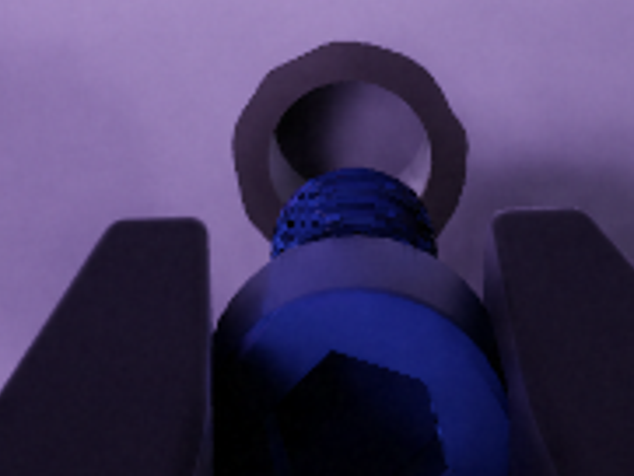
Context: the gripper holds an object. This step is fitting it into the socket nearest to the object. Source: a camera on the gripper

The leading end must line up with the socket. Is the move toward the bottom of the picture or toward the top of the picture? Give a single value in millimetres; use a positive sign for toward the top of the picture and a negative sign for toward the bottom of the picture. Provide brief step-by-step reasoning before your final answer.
Leading end at (354, 242), socket at (349, 160)
Gap along the axis ≈ 10.4 mm
Pushed straight in, it lands at (353, 189)
Its miss has a component of 29.7 px toward the bottom of the picture
Scale that way ≈ 17.95 px/mm
Offset = 29.7 / 17.95 = 1.7 mm
So: 1.7
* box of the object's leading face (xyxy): [272, 162, 435, 320]
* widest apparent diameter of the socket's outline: 163 px
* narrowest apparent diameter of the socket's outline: 157 px
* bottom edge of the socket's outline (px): (350, 239)
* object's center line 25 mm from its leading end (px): (354, 403)
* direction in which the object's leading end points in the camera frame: [-0.03, -0.17, 0.98]
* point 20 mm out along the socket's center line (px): (350, 264)
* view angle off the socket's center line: 14°
